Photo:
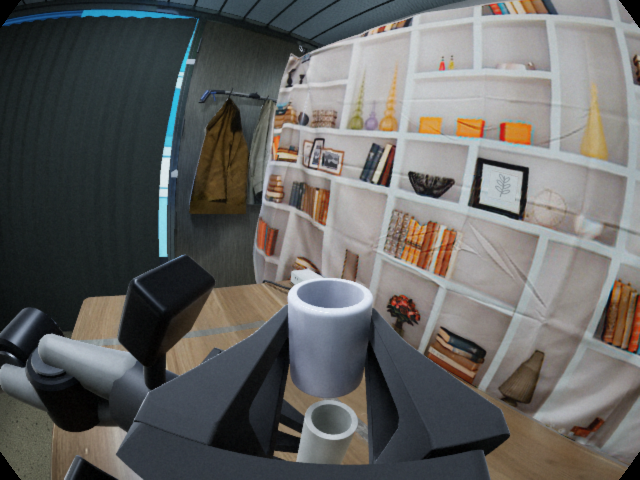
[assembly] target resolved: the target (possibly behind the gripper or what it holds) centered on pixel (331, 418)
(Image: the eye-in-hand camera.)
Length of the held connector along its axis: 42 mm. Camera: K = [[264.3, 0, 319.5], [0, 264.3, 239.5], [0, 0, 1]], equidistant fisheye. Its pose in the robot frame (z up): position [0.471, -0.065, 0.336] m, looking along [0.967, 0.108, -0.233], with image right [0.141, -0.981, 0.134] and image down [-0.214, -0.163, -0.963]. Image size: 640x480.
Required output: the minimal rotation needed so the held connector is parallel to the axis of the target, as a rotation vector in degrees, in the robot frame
[6, 1, 0]

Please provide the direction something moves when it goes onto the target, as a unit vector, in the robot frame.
[0.00, 0.00, -1.00]

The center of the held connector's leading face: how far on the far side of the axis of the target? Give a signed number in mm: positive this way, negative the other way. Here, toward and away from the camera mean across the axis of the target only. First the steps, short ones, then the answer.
Lower end at (326, 373), target at (331, 418)
Gap along the axis ≈ 21.9 mm
Pushed straight on, it lands at (320, 403)
Its miss has a component of 12.3 px away from the camera
Scale that way ≈ 1.46 px/mm
Offset = 12.3 / 1.46 = 8.4 mm
So: 8.4

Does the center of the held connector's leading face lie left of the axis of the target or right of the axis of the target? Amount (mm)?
Left, 7.4 mm

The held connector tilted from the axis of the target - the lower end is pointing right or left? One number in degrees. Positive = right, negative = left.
6

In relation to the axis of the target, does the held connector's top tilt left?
Yes

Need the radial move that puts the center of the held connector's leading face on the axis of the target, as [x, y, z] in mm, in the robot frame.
[-8.8, -6.9, 0.0]

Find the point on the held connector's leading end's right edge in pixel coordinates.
(362, 377)

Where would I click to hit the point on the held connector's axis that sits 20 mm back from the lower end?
(328, 339)

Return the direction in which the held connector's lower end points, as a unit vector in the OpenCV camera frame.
[-0.03, 0.97, 0.23]

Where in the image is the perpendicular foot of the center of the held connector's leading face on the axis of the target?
(339, 389)
